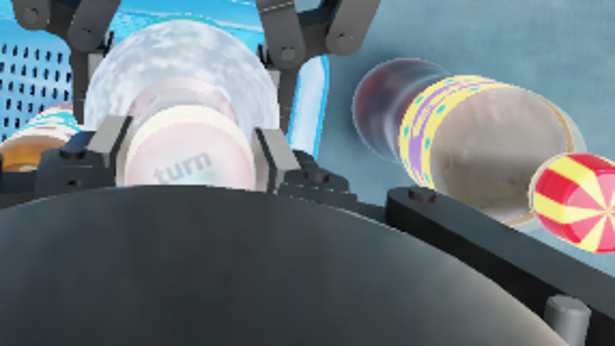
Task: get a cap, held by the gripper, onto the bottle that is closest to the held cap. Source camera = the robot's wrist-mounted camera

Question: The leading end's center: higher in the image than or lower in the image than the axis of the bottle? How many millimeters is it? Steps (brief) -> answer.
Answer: Leading end at x=189, y=167, bottle at x=180, y=147
Gap along the axis ≈ 5.2 mm
Pushed straight on, it lands at x=189, y=163
Its miss has a component of 15.4 px down in the image
Scale that way ≈ 3.9 px/mm
Offset = 15.4 / 3.9 = 3.9 mm
Answer: Lower, 3.9 mm

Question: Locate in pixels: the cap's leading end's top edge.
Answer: x=189, y=104

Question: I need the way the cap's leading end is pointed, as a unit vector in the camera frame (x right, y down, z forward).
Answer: [0.05, -0.11, 0.99]

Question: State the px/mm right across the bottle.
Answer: 4.0

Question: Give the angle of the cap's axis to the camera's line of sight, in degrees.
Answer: 12°

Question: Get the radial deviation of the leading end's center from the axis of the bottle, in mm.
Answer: 4.5 mm
